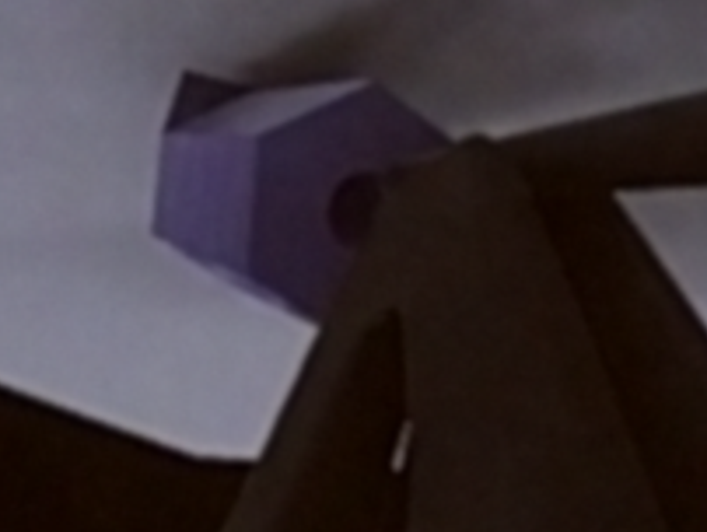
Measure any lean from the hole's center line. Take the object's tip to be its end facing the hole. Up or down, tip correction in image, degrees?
Up 6°
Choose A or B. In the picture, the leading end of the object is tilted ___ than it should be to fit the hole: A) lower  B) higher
A
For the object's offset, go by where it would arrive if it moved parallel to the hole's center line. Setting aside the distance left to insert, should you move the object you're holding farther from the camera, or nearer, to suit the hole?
Nearer
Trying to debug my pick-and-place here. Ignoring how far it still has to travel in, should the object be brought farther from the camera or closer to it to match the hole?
Closer
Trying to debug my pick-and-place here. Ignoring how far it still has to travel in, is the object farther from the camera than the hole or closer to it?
Farther
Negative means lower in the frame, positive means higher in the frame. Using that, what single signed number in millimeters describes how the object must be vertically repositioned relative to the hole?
-3.3 mm
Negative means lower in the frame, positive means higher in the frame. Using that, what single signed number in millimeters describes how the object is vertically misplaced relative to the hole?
+3.3 mm
